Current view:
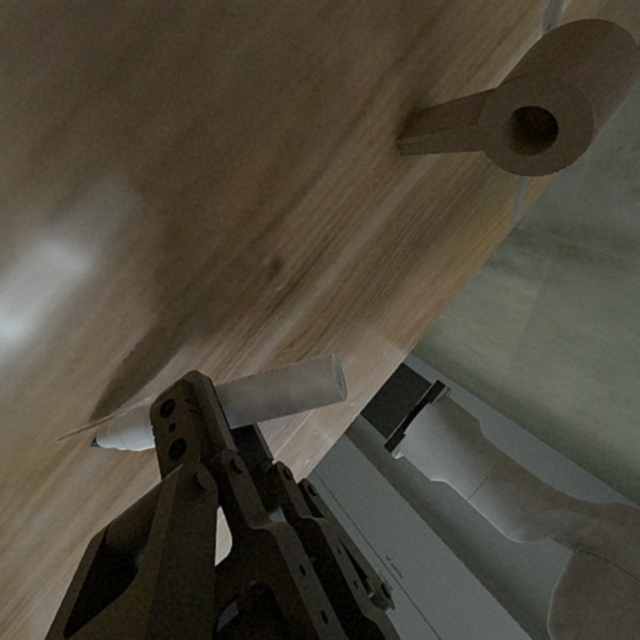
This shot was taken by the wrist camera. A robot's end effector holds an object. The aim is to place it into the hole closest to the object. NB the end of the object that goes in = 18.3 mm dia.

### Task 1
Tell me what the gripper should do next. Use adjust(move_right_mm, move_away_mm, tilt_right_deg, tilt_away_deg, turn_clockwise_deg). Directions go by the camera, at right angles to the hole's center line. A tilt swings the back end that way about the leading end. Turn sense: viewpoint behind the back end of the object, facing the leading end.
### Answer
adjust(-4.4, 0.9, 34, -11, 0)

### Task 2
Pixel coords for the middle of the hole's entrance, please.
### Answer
(528,132)

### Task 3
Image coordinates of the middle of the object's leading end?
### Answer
(339,376)

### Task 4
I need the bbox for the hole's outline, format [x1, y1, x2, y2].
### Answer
[501, 106, 558, 155]

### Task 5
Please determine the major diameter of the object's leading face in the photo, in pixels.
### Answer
50

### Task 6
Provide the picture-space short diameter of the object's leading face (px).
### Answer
10

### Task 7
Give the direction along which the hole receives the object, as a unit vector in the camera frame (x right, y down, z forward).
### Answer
[0.65, -0.76, 0.04]

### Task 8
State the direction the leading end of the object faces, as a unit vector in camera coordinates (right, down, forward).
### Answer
[0.93, -0.29, -0.21]

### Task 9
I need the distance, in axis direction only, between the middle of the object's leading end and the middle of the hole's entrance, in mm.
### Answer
120.6

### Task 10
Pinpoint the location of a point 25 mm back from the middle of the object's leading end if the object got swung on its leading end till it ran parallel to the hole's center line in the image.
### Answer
(295,428)

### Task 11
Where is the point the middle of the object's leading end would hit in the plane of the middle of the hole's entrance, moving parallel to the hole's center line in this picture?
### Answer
(539,136)
